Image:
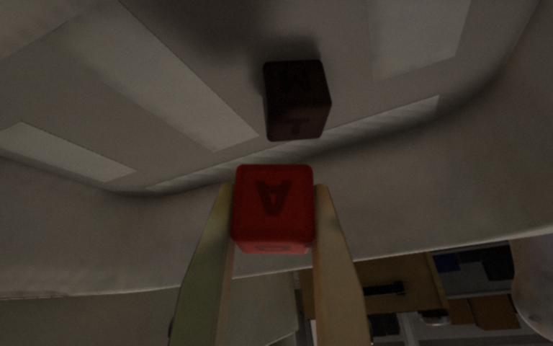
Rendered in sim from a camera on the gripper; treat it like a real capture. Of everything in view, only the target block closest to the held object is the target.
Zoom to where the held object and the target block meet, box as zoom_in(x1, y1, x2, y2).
zoom_in(120, 50, 350, 280)
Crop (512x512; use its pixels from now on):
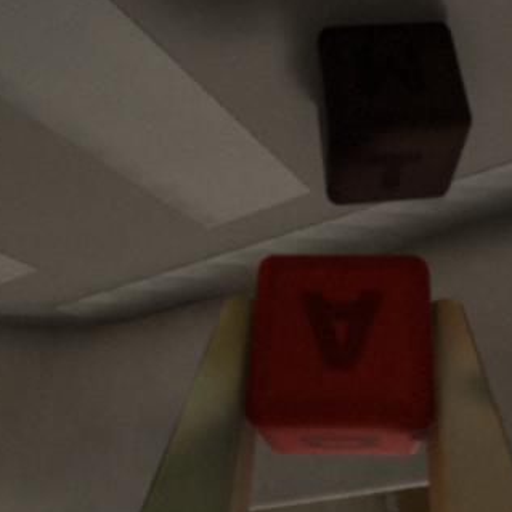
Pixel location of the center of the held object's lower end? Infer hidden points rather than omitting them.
(345, 285)
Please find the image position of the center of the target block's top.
(395, 171)
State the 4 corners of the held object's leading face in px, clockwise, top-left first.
(260, 249), (426, 250), (414, 313), (281, 312)
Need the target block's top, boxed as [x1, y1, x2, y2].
[331, 125, 472, 208]
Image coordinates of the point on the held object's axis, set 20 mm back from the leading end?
(343, 372)
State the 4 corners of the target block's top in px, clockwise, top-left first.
(333, 134), (472, 125), (446, 200), (331, 208)
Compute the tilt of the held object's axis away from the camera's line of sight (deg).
65
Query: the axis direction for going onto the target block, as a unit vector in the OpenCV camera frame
[-0.11, -0.90, 0.41]
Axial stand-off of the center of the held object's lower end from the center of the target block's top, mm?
32 mm
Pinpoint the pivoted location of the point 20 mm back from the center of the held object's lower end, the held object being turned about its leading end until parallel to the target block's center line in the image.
(355, 372)
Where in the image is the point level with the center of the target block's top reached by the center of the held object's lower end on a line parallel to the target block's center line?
(331, 167)
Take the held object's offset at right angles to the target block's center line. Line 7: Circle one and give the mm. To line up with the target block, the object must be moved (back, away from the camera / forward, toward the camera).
Back, away from the camera, 6 mm
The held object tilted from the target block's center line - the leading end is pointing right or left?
right
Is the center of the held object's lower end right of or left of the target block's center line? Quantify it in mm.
16 mm left
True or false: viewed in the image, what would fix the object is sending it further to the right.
True
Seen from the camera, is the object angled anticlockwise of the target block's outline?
Yes
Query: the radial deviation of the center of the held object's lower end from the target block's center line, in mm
17
